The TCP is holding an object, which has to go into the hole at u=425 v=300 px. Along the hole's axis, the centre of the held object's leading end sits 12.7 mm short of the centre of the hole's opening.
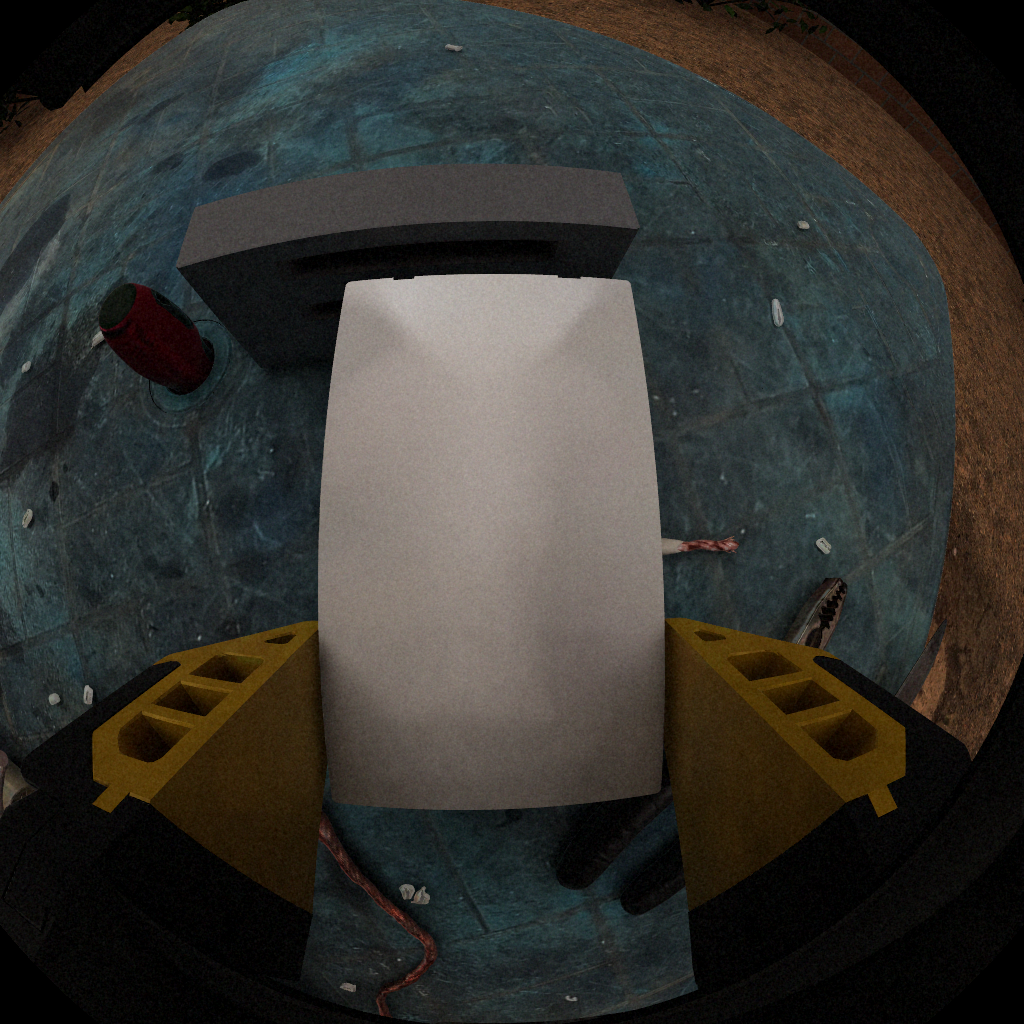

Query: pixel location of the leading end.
[487, 281]
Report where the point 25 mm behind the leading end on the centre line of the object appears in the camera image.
[487, 365]
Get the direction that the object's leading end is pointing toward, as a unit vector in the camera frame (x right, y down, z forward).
[-0.03, -0.99, 0.17]
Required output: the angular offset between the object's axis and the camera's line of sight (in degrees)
51
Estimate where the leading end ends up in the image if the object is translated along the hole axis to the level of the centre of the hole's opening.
[483, 244]
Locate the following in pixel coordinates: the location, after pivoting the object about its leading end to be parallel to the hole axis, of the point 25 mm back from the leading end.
[496, 367]
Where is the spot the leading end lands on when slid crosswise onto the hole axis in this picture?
[426, 334]
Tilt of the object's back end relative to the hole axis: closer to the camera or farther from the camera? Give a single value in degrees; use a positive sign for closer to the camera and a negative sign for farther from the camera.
3
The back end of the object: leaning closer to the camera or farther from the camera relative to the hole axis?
Closer
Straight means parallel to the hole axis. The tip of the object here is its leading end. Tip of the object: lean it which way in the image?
Left
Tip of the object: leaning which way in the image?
Right
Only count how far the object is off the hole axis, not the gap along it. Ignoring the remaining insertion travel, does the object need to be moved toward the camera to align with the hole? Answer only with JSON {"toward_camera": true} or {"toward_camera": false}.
{"toward_camera": false}
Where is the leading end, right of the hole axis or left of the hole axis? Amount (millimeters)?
17 mm right
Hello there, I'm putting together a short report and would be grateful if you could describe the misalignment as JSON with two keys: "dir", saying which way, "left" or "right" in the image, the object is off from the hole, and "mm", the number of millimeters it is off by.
{"dir": "right", "mm": 17}
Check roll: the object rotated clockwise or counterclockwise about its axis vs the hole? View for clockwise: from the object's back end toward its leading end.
Counterclockwise
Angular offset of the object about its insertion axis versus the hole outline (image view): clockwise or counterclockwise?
counterclockwise
